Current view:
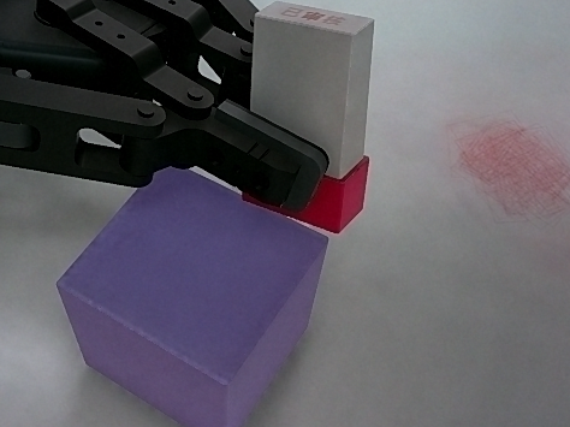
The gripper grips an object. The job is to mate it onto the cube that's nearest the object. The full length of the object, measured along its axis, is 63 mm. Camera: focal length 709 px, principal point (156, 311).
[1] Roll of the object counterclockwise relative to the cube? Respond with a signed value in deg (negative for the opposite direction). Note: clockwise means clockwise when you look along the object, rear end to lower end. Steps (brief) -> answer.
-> Across its lower end, its midline runs from (255, 188) to (351, 221)
Matched to the cube, that would run from (253, 189) to (352, 220)
So it's rolled about 3° clockwise
=> -3

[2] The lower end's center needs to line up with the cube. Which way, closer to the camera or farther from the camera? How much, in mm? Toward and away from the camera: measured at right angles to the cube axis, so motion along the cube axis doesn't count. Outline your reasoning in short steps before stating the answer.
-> Lower end at (301, 204), cube at (192, 260)
Gap along the axis ≈ 9.3 mm
Pushed straight on, it lands at (298, 220)
Its miss has a component of 45.2 px farther from the camera
Scale that way ≈ 2.37 px/mm
Offset = 45.2 / 2.37 = 19.1 mm
=> Closer, 19.1 mm

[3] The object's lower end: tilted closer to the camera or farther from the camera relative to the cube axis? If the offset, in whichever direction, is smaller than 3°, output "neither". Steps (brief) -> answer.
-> If it were straight, the object would be seen about 38° from end-on
It's seen about 56° from end-on
Its rear end leans 56 - 38 = 18° farther from the camera, so its lower end points closer to the camera
=> Closer

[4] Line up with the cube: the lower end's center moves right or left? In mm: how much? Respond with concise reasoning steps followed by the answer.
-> Lower end at (301, 204), cube at (192, 260)
Gap along the axis ≈ 9.3 mm
Pushed straight on, it lands at (298, 220)
Its miss has a component of 102.9 px right
Scale that way ≈ 2.89 px/mm
Offset = 102.9 / 2.89 = 35.6 mm
=> Left, 35.6 mm

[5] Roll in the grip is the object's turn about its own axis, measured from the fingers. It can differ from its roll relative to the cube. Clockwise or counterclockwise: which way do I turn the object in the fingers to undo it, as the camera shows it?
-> counterclockwise

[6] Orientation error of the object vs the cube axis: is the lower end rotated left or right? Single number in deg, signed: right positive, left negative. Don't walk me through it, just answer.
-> 3

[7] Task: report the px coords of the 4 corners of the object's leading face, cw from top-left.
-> (241, 199), (268, 176), (364, 208), (338, 235)

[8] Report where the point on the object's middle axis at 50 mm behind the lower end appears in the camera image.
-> (310, 61)

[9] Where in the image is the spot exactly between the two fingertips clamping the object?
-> (310, 157)

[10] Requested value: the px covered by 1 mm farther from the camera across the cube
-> 2.4

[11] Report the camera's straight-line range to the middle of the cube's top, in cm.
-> 24.5 cm

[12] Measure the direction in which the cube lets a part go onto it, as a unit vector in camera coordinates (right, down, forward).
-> [0.07, 0.49, 0.87]

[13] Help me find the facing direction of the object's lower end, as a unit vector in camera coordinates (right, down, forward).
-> [0.09, 0.73, 0.68]

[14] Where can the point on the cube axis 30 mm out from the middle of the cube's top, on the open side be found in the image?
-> (189, 206)

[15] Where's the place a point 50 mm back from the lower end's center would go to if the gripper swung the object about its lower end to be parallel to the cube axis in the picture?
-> (320, 93)

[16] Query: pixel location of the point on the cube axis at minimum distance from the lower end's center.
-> (191, 244)

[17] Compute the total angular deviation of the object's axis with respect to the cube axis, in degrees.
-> 18°
